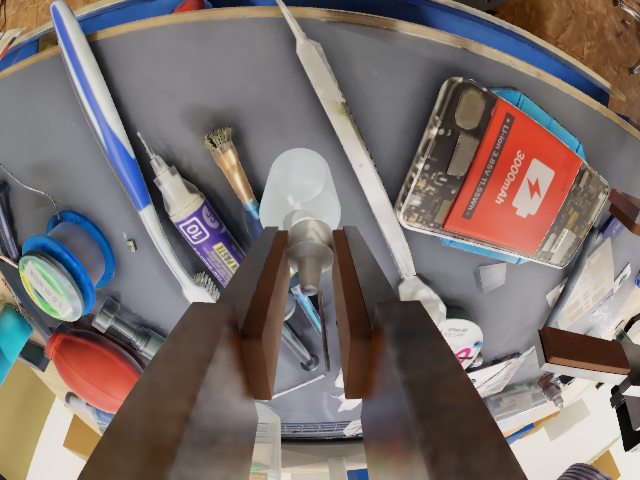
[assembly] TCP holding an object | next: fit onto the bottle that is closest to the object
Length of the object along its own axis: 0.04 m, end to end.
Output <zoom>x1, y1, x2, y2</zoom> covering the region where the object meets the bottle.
<zoom>240, 180, 380, 320</zoom>
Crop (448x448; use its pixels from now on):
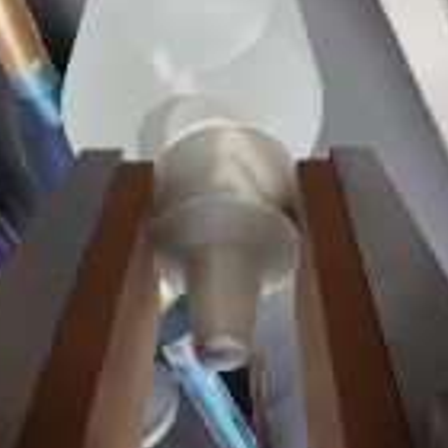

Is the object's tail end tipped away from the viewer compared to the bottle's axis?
Yes

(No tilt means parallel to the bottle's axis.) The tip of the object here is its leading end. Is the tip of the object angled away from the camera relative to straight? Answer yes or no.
no

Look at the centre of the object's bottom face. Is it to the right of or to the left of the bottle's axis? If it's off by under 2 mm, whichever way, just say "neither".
neither

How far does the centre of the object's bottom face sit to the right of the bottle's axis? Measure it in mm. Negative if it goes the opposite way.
0.8

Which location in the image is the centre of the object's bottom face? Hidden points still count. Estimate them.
(228, 182)

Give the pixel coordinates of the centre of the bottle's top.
(217, 165)

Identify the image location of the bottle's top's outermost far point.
(221, 209)

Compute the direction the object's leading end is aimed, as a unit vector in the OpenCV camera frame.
[0.01, -0.66, 0.75]

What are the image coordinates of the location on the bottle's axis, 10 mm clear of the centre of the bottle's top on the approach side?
(222, 225)

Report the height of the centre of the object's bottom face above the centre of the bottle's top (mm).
2.6 mm

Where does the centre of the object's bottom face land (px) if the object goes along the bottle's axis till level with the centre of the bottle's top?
(226, 167)

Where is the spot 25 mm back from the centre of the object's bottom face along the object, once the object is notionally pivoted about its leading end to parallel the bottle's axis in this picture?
(246, 372)

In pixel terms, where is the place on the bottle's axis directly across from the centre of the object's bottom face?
(218, 180)
